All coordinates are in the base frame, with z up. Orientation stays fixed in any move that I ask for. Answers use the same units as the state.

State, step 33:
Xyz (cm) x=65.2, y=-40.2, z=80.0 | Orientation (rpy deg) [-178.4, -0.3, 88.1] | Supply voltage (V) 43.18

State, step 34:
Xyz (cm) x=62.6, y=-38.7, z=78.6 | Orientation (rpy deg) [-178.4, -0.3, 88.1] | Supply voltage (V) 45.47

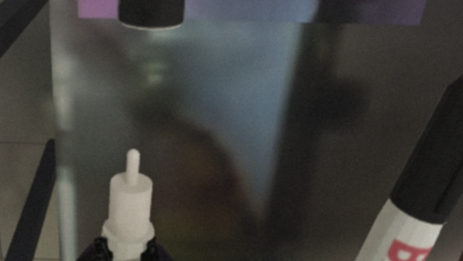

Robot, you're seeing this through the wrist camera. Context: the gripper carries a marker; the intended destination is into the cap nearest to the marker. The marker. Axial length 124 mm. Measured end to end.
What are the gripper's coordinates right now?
x=62.6, y=-38.7, z=78.6

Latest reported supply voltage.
45.47 V

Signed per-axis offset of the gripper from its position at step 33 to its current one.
x=-2.6, y=1.5, z=-1.4
